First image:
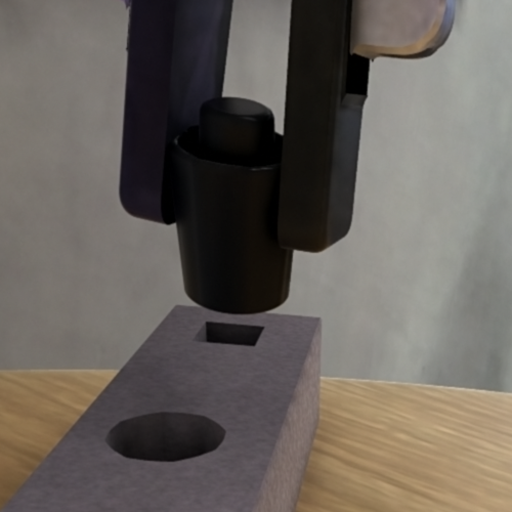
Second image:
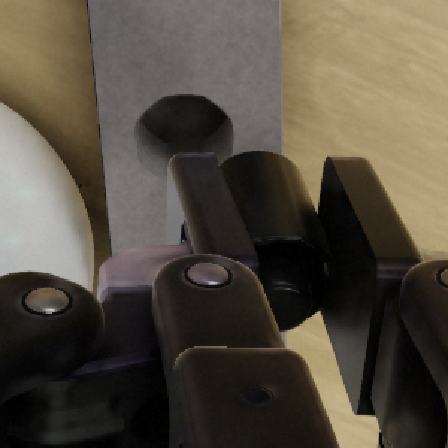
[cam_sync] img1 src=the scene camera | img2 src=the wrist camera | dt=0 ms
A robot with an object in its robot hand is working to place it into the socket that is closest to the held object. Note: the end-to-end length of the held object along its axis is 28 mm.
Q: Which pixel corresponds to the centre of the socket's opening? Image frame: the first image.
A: [166, 435]

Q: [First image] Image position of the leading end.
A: [237, 291]

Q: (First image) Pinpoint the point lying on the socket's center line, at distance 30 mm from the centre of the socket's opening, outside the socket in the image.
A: [156, 254]

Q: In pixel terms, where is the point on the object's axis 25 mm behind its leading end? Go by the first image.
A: [237, 128]

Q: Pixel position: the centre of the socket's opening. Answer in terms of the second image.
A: [183, 139]

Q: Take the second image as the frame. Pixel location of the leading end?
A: [254, 188]

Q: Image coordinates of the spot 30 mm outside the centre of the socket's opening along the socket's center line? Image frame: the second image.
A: [186, 221]

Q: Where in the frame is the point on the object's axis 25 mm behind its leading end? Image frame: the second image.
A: [275, 296]

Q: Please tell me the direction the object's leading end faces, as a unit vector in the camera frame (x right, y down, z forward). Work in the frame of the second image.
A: [0.03, -0.60, 0.80]

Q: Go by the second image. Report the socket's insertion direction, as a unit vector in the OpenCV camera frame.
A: [0.10, -0.45, 0.89]

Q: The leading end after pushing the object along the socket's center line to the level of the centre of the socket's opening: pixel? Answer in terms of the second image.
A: [245, 124]

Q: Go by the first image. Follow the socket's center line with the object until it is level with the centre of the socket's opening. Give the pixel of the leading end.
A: [239, 434]

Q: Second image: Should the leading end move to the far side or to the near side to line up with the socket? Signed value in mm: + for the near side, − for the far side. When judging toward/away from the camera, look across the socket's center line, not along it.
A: -2.1

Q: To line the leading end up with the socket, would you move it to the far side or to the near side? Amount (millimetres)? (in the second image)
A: Far side, 2.1 mm

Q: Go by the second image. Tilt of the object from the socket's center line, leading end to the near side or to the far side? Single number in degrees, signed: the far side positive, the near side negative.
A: -10

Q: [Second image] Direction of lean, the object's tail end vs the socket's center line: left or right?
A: Right

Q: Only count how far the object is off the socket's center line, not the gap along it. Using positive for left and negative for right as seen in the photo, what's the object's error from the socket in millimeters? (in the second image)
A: -11.2 mm
